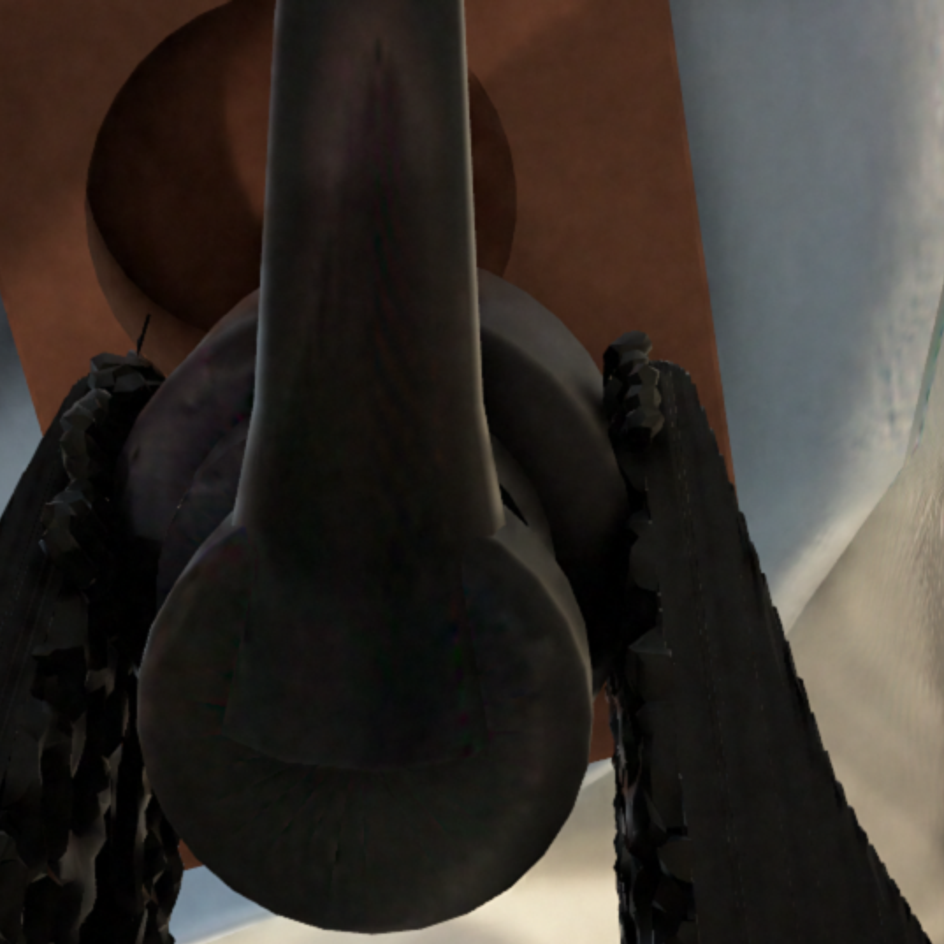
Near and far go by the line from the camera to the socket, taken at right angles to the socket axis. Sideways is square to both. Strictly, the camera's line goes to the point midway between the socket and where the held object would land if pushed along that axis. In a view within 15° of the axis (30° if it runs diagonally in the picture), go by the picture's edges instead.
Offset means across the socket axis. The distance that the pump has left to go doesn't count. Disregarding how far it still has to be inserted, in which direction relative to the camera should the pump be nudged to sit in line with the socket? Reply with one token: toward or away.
toward
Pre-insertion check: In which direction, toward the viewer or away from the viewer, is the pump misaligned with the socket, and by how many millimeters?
Away from the viewer, 10.5 mm
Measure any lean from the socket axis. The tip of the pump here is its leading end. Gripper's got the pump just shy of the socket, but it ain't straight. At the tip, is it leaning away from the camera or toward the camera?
Away
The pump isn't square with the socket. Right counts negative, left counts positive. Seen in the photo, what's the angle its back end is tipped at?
9°
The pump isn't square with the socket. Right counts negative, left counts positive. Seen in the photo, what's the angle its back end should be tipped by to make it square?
-9°
